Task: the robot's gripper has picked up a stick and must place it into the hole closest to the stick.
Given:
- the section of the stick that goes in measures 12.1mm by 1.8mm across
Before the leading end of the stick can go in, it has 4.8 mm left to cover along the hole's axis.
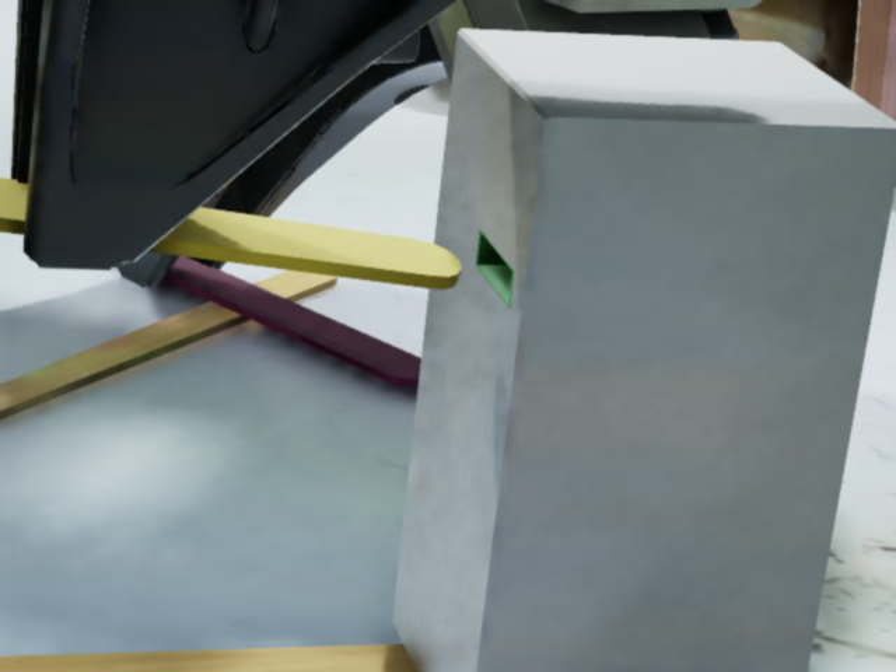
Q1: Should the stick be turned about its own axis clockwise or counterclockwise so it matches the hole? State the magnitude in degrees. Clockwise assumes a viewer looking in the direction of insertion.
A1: counterclockwise, 4°
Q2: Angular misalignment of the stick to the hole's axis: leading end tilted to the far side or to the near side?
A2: far side
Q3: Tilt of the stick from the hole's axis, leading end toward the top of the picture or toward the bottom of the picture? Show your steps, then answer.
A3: Leading end at (457, 268)
50 mm back along its center line: (71, 214)
If it were straight, that would be at (63, 262)
The difference has a component of 48.3 px toward the top of the picture
At about 8.26 px/mm, that's 48.3 / 8.26 = 5.8 mm
Its tail end leans asin(5.8 / 50) = 7° that way, so its leading end points toward the bottom of the picture
Answer: down
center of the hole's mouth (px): (494, 268)
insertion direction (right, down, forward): [0.96, 0.01, 0.27]
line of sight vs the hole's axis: 73°
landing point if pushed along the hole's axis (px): (494, 268)
